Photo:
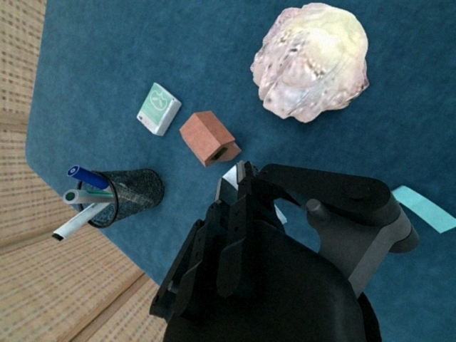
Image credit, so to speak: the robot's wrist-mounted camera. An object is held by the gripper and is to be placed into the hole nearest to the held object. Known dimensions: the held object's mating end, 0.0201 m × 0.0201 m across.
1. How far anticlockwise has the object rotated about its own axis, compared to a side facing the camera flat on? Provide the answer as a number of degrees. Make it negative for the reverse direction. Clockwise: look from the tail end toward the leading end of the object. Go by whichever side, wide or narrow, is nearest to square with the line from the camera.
20
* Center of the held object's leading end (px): (231, 168)
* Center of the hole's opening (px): (219, 154)
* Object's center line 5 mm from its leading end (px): (234, 171)
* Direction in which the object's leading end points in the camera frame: [-0.63, -0.77, 0.13]
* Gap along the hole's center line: 22.4 mm
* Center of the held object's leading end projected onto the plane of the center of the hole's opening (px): (218, 152)
